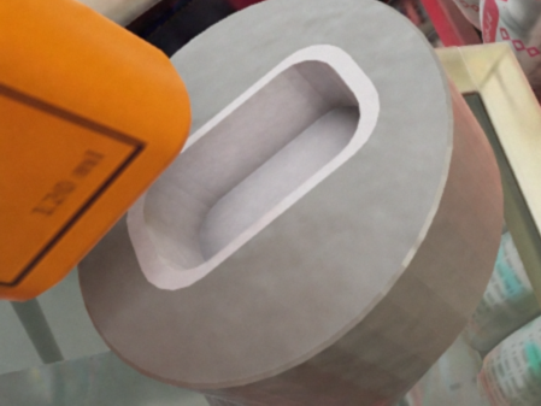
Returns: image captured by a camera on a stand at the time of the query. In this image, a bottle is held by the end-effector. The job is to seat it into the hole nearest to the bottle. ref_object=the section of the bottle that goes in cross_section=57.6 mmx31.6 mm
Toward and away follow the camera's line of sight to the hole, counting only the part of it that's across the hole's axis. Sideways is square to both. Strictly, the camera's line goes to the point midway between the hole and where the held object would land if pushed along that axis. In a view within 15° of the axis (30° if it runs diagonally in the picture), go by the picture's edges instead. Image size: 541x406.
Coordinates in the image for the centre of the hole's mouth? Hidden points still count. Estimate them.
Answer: (247, 159)

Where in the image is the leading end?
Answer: (99, 176)

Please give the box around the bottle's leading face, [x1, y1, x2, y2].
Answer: [14, 66, 196, 294]

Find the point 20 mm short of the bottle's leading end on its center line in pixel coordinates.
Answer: (10, 146)

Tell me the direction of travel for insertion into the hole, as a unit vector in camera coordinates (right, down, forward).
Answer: [0.40, 0.49, 0.78]

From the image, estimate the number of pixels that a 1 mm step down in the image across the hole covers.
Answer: 4.3

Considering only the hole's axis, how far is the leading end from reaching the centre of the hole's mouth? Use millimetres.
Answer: 23 mm

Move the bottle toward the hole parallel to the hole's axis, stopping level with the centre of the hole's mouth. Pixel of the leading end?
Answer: (170, 217)

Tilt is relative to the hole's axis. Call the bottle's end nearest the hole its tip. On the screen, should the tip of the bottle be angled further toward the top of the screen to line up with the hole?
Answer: No

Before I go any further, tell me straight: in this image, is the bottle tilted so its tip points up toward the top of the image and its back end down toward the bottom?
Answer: Yes

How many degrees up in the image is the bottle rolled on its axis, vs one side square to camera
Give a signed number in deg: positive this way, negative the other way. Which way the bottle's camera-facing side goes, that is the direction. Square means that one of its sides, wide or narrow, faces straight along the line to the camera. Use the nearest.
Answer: -32

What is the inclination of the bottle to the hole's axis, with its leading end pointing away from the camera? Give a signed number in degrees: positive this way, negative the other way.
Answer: 0

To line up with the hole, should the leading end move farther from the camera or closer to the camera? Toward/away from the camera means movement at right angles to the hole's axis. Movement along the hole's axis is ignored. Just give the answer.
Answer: closer

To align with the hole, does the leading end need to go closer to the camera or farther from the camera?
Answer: closer

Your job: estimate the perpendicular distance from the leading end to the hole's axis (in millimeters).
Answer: 23 mm
